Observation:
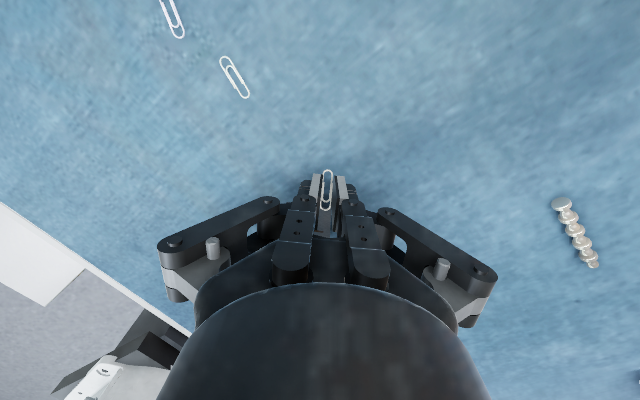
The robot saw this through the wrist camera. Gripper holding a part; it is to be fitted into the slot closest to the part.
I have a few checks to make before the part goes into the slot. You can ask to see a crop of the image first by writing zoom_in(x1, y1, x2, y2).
zoom_in(260, 140, 370, 250)
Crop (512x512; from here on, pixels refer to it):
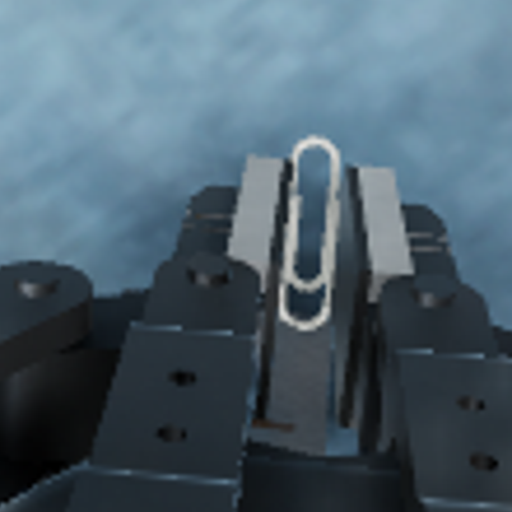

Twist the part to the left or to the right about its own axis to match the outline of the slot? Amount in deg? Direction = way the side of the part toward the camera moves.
Can't tell exactly from this view: somewhere between 24° left and 11° right. I'd look again from closer, or from another side.

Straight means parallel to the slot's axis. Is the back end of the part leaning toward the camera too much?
No

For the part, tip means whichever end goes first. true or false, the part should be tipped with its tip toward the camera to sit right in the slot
false

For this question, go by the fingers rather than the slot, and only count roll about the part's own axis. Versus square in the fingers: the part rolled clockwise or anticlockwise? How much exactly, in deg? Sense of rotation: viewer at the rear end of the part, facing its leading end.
Can't tell exactly from this view: probably between 15° clockwise and 20° anticlockwise. A closer look or another angle would help.

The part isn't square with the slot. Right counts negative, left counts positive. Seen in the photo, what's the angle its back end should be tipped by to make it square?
-4°

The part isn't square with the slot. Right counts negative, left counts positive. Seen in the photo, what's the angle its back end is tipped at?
4°

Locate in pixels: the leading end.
(301, 328)

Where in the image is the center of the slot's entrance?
(266, 424)

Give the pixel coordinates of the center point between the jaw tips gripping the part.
(311, 244)

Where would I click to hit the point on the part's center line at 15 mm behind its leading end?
(311, 229)

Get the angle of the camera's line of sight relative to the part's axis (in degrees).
77

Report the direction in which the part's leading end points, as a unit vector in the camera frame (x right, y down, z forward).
[-0.09, 0.98, 0.19]

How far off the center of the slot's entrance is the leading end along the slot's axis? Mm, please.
18.2 mm

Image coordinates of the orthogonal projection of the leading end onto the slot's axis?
(283, 326)

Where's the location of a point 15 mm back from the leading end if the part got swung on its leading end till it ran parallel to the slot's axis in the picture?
(317, 241)

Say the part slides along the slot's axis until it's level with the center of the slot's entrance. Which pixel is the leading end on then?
(284, 426)
